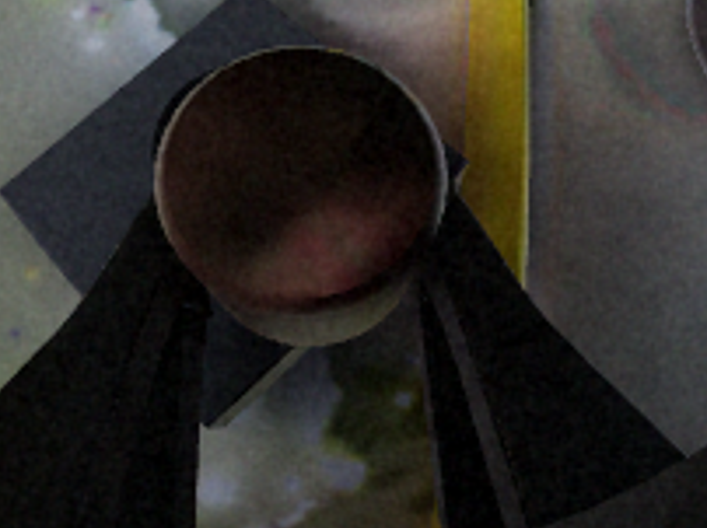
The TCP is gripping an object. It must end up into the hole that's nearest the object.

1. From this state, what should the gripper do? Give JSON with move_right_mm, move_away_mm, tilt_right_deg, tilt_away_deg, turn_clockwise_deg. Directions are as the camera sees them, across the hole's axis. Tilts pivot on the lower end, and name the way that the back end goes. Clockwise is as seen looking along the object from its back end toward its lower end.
{"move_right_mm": -5.5, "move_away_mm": 21.9, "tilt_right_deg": -1, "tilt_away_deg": 0, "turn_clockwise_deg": 0}
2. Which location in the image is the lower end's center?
[309, 243]
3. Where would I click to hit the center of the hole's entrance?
[246, 147]
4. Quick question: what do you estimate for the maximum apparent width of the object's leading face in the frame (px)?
213
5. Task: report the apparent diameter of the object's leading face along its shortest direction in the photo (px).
199
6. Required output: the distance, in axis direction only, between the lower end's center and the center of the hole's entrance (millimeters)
7.4
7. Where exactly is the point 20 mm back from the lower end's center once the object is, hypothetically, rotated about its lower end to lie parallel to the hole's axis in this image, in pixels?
[302, 211]
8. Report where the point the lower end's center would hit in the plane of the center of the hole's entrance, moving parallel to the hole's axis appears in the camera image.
[311, 252]
